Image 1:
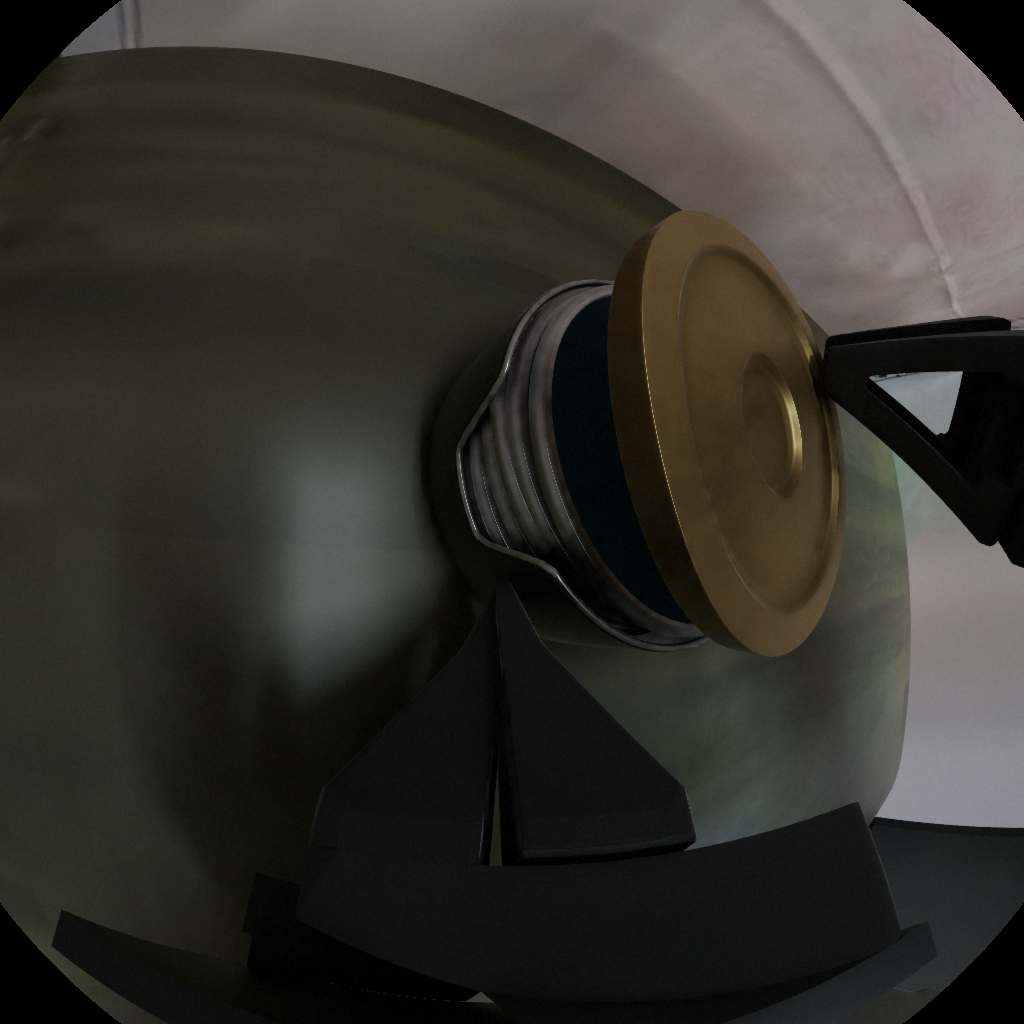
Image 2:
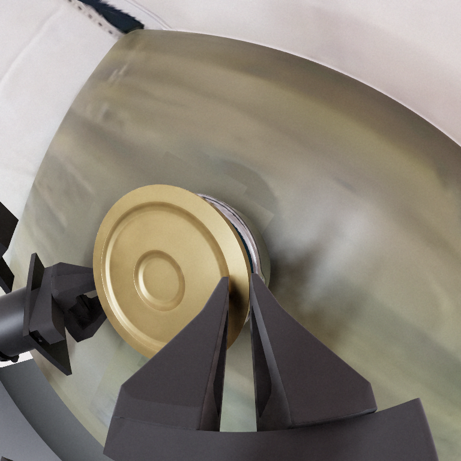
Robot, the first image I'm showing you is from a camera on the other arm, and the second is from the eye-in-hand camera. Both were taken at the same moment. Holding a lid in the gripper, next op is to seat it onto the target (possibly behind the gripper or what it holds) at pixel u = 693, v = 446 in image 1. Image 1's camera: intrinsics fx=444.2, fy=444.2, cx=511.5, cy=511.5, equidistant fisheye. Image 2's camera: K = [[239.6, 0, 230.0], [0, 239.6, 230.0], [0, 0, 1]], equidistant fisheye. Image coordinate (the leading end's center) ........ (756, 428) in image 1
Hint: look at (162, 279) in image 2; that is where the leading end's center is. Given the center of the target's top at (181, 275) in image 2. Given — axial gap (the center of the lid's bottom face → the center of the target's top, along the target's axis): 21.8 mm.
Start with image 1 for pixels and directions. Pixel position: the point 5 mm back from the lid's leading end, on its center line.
(773, 424)
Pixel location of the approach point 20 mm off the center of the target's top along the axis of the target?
(751, 426)
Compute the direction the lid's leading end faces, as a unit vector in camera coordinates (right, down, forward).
[-0.53, 0.06, 0.84]
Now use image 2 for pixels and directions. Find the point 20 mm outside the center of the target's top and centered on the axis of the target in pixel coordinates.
(166, 278)
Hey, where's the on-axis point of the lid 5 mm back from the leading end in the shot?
(158, 281)
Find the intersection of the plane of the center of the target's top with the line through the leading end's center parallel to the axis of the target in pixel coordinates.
(180, 275)
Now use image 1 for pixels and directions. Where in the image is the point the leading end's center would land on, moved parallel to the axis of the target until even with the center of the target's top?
(692, 449)
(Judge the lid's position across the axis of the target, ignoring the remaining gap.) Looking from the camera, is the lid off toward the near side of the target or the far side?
Near side
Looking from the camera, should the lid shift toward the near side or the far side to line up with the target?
Far side
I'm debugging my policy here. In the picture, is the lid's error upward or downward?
Downward
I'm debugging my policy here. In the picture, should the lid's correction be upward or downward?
Upward
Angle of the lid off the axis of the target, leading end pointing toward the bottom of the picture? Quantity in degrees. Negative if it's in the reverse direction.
-7
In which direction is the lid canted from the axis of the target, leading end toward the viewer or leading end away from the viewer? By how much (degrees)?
0°
